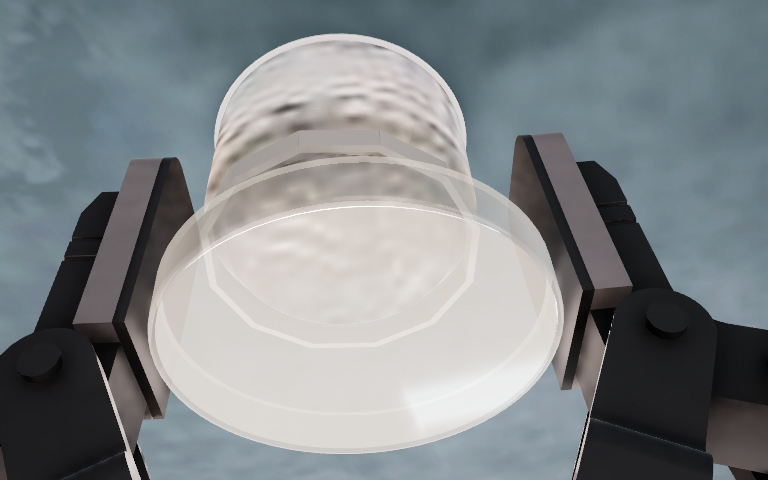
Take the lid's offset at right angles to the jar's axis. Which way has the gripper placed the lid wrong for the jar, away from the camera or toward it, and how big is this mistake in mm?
Toward the camera, 13.6 mm.
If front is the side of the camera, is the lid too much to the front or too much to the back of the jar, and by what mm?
Too much to the front, 13.6 mm.
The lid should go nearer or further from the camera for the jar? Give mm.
Further, 13.6 mm.
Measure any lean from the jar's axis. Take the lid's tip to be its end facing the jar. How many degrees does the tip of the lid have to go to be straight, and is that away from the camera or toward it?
3.9°, away from the camera
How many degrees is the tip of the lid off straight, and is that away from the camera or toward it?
3.9°, toward the camera
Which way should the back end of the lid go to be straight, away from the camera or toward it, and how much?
Toward the camera, 3.9 degrees.
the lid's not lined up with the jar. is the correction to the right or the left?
to the left
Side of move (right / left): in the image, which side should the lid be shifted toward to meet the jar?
Left
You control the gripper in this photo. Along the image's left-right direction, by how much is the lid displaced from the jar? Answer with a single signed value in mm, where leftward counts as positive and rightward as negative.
-2.5 mm
